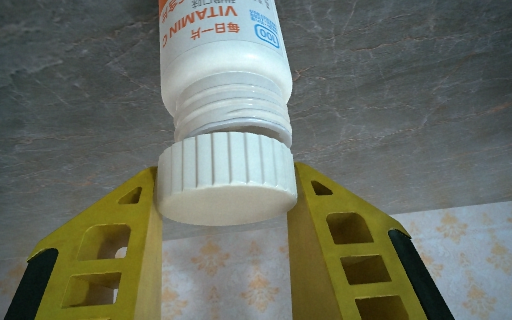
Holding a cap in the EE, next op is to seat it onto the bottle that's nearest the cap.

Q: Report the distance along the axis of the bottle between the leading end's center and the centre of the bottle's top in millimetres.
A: 3 mm

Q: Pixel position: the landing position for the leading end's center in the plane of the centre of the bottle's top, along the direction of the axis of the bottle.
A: (225, 156)

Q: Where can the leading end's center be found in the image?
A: (226, 164)

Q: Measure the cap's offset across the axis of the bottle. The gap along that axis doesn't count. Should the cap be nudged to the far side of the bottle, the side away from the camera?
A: No

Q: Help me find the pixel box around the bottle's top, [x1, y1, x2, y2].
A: [177, 121, 292, 174]

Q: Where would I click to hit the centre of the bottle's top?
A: (235, 151)

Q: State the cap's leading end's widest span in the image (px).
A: 134

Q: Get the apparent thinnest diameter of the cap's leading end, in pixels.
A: 55

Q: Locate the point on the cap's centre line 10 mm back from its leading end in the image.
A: (228, 194)

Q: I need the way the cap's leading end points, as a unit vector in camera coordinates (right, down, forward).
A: [-0.08, -0.91, 0.41]

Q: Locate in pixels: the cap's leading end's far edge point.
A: (230, 186)

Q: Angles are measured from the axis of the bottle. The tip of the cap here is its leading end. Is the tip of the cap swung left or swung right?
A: It's swung right.

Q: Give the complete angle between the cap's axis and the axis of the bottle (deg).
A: 4
